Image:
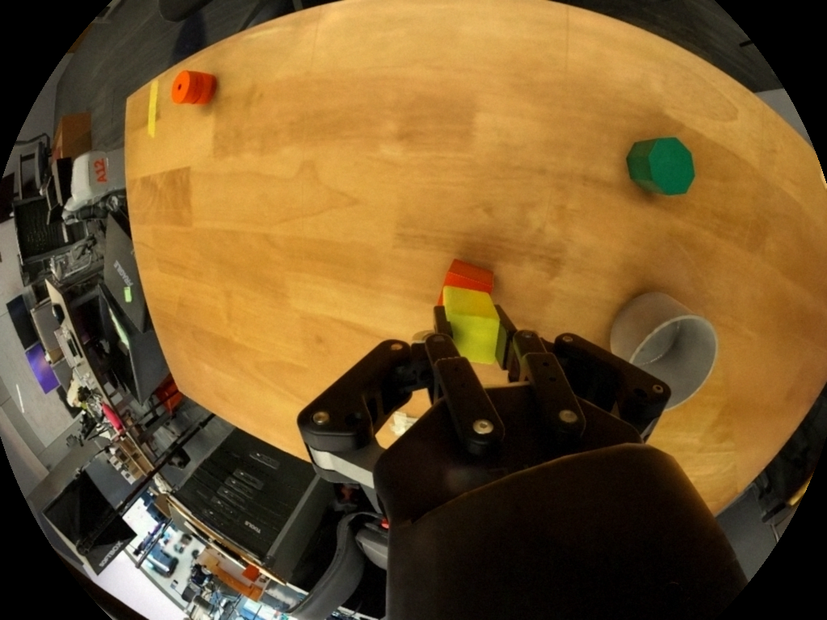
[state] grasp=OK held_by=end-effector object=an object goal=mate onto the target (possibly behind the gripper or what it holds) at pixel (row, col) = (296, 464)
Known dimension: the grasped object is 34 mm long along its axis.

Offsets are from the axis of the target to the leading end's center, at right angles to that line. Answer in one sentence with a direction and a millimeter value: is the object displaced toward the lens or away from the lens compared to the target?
It is displaced 1.8 mm toward the lens.
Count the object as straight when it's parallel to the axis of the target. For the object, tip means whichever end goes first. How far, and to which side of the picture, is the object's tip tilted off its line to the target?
14.0° to the left
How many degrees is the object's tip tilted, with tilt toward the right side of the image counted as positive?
-14.0°
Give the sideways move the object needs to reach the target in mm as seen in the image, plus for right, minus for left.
-3.0 mm
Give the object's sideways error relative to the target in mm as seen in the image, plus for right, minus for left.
+3.0 mm
